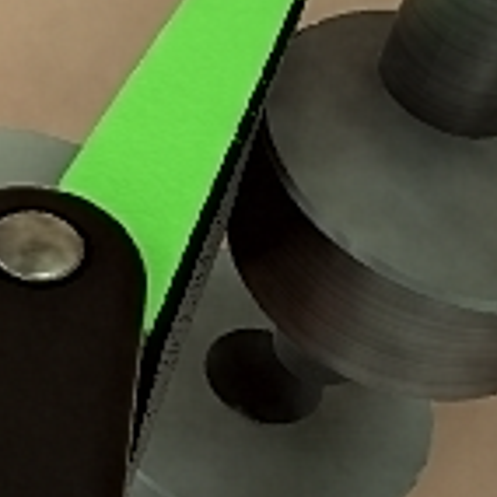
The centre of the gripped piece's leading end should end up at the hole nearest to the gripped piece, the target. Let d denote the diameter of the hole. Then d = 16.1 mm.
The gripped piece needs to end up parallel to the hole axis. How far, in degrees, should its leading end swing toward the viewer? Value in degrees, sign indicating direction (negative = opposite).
+10

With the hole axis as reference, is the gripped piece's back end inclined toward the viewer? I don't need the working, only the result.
yes

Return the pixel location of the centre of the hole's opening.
[264, 374]

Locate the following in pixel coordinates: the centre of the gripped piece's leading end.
[318, 346]

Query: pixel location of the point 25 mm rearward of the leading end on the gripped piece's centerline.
[382, 220]

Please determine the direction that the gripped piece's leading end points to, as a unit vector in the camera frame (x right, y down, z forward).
[-0.27, 0.63, 0.73]

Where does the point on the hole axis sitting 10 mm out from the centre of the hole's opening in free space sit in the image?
[287, 323]

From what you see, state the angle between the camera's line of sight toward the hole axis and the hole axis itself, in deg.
43°

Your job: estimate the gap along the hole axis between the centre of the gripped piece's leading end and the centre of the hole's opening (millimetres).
7.6 mm

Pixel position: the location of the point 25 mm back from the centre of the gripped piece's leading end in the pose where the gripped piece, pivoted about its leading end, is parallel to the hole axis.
[390, 196]

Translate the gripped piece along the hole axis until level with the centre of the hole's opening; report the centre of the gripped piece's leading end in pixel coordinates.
[300, 384]

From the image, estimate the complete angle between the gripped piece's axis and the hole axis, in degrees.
10°
